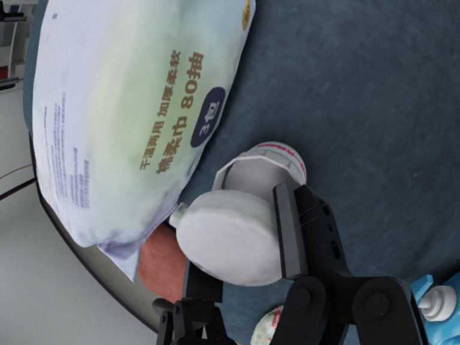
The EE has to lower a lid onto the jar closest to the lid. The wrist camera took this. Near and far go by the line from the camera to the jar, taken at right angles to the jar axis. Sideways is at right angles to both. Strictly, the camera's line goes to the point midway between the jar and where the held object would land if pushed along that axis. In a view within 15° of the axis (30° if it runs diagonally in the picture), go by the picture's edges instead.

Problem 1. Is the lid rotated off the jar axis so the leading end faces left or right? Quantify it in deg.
Left, 7°
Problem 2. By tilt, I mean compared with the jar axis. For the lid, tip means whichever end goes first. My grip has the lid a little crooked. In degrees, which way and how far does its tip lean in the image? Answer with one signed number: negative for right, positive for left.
7°
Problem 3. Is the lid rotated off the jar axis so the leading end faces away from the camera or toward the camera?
Toward
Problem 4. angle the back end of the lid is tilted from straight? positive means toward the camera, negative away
-8°
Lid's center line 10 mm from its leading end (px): [231, 250]
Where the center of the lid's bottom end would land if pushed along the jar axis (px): [248, 217]
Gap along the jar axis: 15.1 mm
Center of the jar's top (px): [256, 203]
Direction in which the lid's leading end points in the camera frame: [0.32, -0.50, 0.80]
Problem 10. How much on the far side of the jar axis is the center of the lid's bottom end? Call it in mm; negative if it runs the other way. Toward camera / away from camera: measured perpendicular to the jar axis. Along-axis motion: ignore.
10.3
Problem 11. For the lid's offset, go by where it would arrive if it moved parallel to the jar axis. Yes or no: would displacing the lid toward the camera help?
Yes
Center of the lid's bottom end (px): [238, 234]
